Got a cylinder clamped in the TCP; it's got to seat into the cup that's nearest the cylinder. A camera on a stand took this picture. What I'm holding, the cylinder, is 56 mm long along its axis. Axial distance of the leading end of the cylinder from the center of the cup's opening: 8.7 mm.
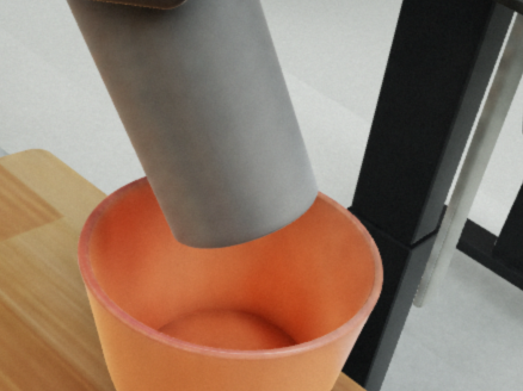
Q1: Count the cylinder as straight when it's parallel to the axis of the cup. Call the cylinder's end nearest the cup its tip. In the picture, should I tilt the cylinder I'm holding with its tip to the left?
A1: Yes

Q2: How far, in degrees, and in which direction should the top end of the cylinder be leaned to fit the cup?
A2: 25° to the right

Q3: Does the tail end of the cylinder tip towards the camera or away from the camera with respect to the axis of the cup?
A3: away

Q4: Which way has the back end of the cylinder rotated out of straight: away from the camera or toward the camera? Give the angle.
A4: Away from the camera, 11°
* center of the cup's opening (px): [239, 245]
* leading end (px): [247, 211]
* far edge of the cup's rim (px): [249, 171]
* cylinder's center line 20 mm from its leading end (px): [207, 107]
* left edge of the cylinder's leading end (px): [175, 230]
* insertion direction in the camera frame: [-0.22, 0.73, 0.65]
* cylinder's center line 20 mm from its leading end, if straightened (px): [258, 114]
